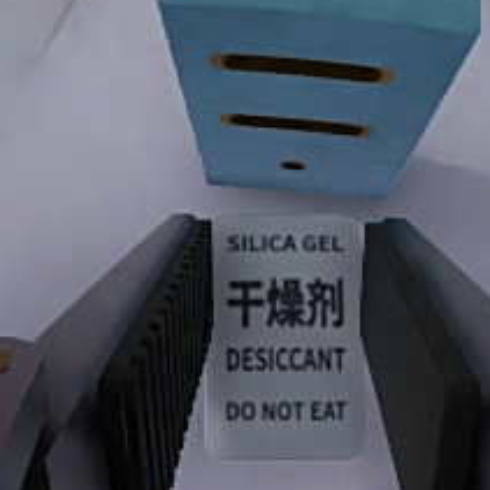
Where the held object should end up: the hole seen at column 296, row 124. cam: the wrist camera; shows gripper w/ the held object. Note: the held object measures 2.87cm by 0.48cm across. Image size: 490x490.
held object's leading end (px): (285, 213)
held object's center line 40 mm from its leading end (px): (286, 431)
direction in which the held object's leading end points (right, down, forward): [-0.01, -0.99, 0.12]
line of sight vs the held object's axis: 69 deg
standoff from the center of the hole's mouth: 26.0 mm
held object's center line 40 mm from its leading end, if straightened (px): (265, 430)
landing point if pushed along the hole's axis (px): (297, 90)

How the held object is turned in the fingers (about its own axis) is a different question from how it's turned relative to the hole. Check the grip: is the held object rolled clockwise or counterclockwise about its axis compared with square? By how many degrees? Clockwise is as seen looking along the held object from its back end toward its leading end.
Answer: clockwise, 1 deg

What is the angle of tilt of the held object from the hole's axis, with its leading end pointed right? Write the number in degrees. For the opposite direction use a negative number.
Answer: -5

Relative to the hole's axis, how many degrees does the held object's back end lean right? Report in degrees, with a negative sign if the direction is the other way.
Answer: 5

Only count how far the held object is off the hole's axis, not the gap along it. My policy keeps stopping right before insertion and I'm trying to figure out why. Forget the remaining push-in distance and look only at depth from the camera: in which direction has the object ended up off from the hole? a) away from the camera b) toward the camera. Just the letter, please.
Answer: b
